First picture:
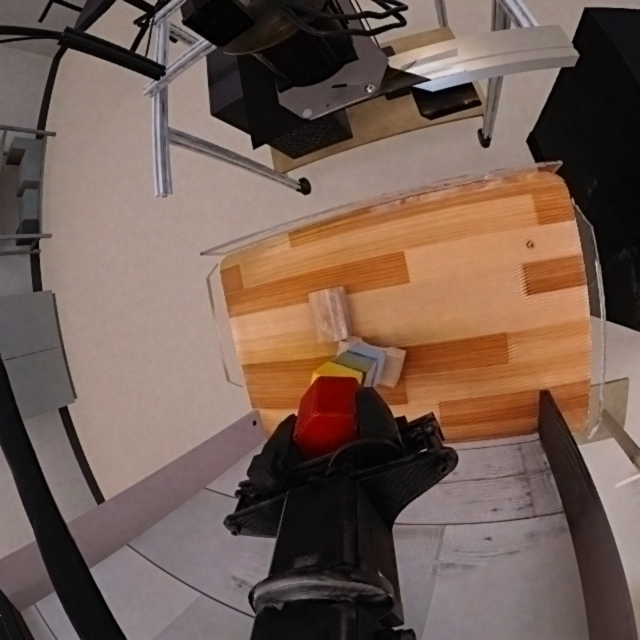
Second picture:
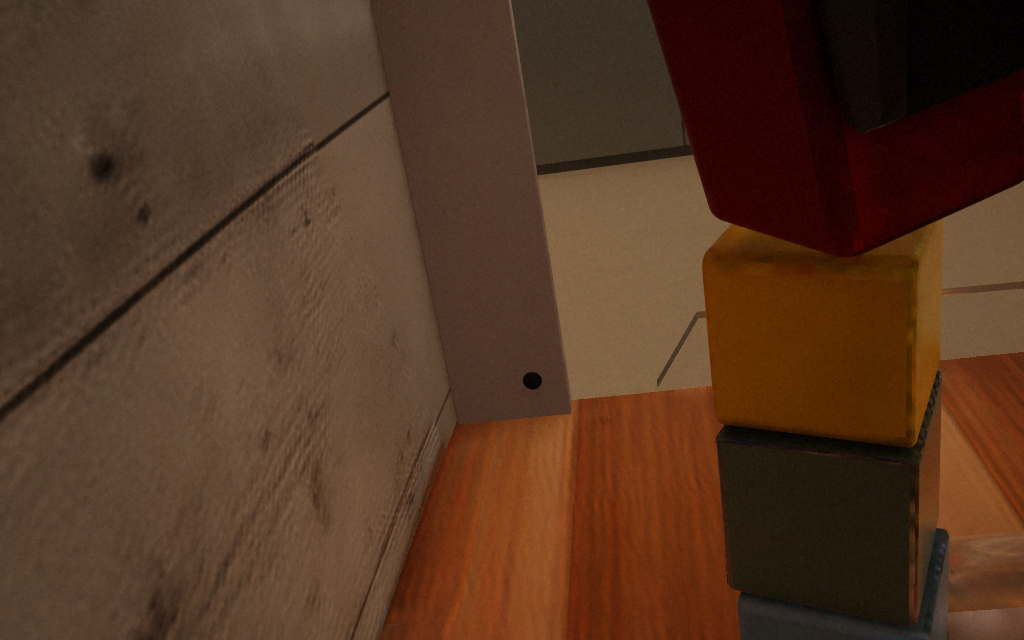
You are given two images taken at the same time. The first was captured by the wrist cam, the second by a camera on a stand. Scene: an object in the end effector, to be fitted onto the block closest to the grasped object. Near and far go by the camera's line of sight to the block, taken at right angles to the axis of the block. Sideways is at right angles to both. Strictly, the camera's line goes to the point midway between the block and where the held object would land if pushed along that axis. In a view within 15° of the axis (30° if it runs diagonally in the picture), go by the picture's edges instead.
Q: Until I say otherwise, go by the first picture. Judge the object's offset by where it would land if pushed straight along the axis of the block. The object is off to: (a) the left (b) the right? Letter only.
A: b
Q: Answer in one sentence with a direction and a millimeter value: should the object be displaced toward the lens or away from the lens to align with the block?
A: It should be displaced 12 mm away from the lens.
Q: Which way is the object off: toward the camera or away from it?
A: Toward the camera, 12 mm.
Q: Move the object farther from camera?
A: Yes
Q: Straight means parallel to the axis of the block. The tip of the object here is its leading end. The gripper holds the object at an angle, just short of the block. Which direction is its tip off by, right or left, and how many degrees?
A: Left, 20.5 degrees
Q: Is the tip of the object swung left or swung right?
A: It's swung left.
